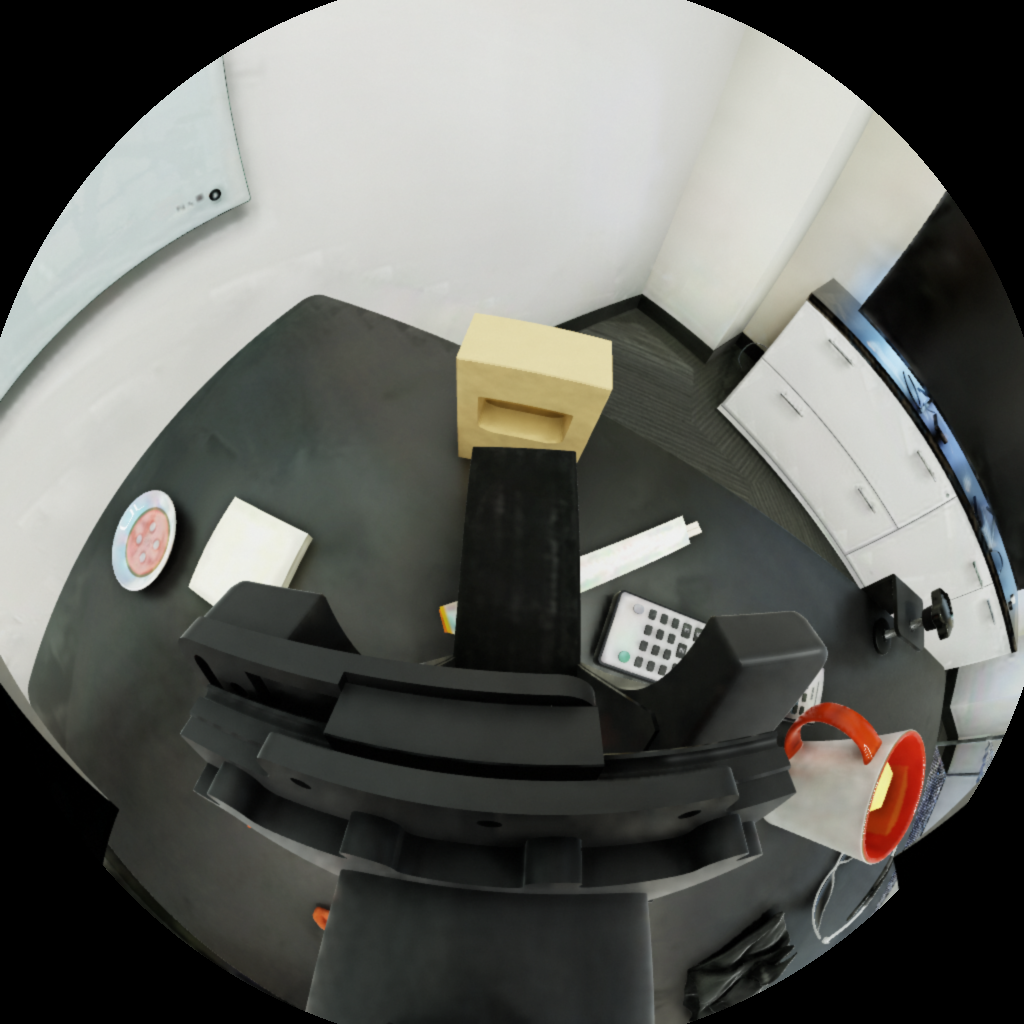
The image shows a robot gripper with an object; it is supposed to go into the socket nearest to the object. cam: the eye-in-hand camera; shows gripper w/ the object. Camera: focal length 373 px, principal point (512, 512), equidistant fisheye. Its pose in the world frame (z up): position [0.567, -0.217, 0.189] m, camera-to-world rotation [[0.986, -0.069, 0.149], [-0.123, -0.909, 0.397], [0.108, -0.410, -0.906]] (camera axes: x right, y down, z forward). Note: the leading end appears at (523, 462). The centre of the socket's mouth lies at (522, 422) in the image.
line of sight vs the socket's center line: 51 deg
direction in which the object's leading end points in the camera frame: [0.05, -0.90, 0.43]
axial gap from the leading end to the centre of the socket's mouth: 33.7 mm
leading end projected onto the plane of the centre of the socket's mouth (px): (532, 415)
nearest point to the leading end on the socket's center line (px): (513, 468)

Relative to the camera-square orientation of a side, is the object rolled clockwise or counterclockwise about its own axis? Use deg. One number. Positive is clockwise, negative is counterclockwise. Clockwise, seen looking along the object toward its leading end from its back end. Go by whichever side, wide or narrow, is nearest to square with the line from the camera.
0

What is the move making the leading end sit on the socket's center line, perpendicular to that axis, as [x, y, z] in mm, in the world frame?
[-4.7, 1.4, -7.8]

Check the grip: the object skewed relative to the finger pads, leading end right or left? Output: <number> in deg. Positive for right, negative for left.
-1

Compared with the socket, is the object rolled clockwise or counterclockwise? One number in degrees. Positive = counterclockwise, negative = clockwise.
+7

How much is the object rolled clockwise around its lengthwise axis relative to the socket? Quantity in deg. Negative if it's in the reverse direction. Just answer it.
-7

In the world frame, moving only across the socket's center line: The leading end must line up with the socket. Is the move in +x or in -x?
-x

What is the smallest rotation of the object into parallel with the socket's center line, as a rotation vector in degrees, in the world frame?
[1, 0, -7]

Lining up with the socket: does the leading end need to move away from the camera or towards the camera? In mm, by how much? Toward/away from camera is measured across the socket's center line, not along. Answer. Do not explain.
7.7 mm away
